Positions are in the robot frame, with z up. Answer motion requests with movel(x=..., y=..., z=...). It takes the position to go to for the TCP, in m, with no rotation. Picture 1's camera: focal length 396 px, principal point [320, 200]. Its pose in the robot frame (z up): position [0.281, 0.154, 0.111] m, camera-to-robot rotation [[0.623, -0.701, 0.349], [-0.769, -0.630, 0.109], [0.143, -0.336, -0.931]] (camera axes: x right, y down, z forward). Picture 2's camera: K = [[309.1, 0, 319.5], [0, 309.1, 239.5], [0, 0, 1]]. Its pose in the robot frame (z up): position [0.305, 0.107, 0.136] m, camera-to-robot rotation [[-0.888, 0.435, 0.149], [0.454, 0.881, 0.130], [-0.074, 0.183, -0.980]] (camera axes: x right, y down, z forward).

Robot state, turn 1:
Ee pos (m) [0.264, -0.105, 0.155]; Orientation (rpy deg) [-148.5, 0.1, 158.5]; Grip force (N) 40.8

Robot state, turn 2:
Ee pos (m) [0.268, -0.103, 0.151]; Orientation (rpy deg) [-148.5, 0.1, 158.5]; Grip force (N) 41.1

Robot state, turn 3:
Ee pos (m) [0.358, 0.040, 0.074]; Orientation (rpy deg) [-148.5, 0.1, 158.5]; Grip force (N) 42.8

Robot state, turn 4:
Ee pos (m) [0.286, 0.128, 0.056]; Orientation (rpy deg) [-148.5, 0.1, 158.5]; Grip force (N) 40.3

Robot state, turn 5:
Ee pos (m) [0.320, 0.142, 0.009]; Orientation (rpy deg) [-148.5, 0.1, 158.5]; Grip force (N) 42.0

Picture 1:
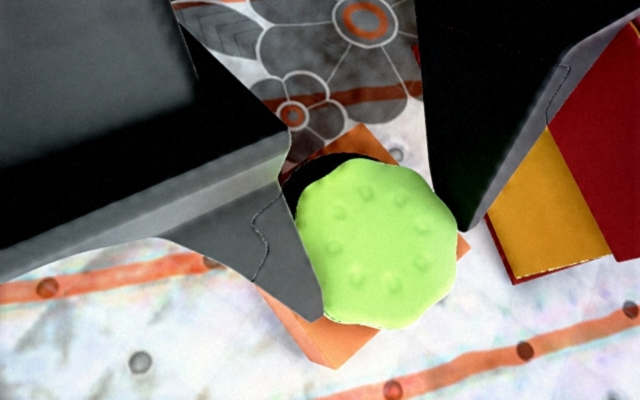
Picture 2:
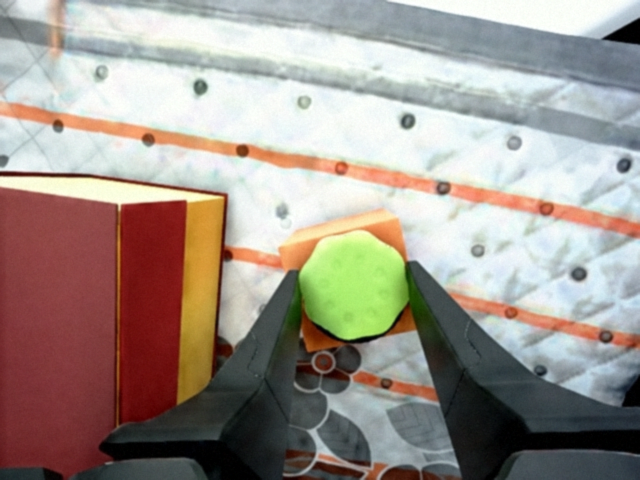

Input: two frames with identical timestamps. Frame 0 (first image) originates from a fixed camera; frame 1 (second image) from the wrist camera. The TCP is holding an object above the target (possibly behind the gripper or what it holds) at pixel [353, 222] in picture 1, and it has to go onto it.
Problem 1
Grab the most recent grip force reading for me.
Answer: 42.0 N
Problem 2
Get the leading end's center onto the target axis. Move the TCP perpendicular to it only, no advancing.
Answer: movel(x=0.323, y=0.150, z=0.009)
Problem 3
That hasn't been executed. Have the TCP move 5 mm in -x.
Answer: movel(x=0.315, y=0.142, z=0.009)
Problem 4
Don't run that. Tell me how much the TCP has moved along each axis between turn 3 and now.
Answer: [-0.038, 0.102, -0.065]
